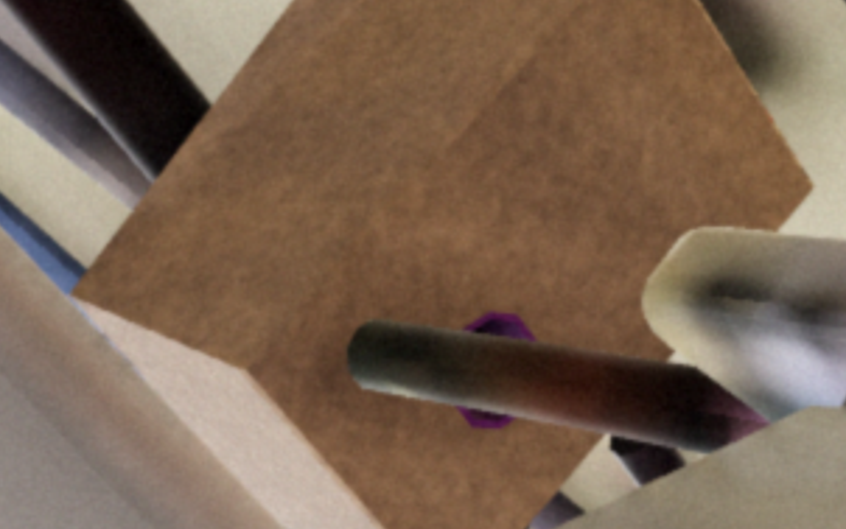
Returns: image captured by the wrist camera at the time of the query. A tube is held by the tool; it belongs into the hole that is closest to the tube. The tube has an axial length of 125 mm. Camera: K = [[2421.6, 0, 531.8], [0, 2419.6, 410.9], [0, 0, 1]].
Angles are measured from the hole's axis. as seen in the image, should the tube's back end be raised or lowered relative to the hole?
it should be lowered.
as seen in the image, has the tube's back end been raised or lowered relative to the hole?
it's been raised.
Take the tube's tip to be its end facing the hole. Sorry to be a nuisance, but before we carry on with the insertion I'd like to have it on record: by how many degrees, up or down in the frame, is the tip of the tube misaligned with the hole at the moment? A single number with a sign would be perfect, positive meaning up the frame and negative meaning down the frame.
-6°
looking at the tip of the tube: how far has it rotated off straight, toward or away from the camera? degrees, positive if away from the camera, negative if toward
+2°
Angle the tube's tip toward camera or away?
toward
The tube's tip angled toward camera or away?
away
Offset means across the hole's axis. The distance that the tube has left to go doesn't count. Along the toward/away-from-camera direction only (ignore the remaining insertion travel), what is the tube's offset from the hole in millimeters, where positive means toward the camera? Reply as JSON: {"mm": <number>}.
{"mm": 13.4}
